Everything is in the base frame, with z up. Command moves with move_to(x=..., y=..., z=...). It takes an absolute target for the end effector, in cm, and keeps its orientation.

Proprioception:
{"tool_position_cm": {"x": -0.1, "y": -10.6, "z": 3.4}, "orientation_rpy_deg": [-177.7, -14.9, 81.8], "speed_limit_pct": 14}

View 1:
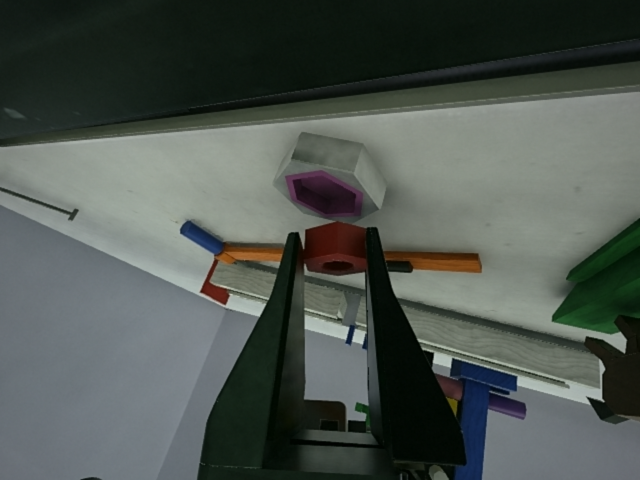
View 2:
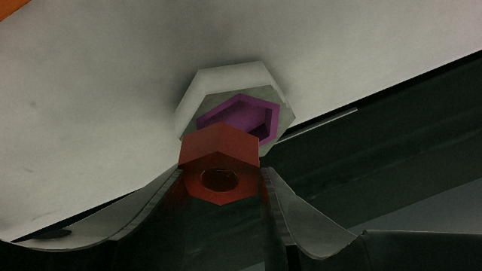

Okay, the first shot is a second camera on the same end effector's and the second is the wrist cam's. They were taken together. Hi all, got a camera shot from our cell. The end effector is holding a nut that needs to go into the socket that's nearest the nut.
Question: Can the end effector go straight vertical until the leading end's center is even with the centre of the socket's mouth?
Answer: move_to(x=-0.1, y=-10.6, z=1.9)
